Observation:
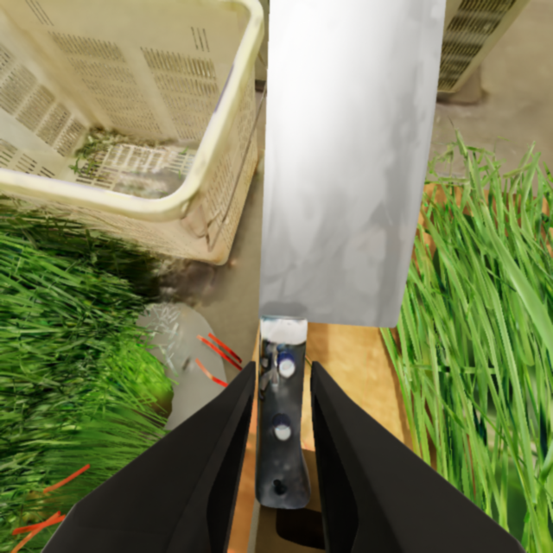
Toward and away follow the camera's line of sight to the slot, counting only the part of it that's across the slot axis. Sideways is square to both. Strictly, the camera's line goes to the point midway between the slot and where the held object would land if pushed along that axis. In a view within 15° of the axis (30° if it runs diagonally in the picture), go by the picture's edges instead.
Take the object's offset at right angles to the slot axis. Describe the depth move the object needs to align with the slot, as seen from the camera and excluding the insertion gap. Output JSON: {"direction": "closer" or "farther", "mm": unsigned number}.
{"direction": "closer", "mm": 2.2}
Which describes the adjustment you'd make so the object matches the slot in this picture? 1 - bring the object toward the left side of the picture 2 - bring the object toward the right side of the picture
2
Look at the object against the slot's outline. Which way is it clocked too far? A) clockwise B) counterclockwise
B
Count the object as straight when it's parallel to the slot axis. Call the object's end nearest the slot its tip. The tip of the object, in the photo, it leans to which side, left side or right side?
right
